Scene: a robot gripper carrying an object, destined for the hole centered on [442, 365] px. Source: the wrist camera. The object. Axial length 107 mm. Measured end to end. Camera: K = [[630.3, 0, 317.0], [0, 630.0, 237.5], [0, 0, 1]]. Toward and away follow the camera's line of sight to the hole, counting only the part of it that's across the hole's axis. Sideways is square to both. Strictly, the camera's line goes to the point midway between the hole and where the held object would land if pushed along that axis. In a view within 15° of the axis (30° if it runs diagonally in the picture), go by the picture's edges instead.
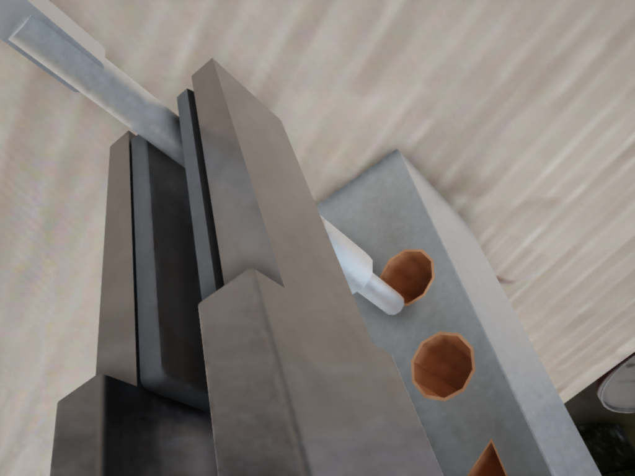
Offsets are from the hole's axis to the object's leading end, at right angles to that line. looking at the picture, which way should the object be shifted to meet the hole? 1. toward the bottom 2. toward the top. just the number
1
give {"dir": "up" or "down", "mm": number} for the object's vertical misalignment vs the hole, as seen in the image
{"dir": "up", "mm": 4.3}
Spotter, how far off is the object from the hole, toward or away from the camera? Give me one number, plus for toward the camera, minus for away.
-12.9 mm
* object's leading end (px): (394, 304)
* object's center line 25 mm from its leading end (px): (322, 249)
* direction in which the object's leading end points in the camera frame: [0.59, 0.46, 0.66]
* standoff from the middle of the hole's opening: 6.8 mm
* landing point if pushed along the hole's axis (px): (410, 316)
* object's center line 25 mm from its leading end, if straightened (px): (321, 250)
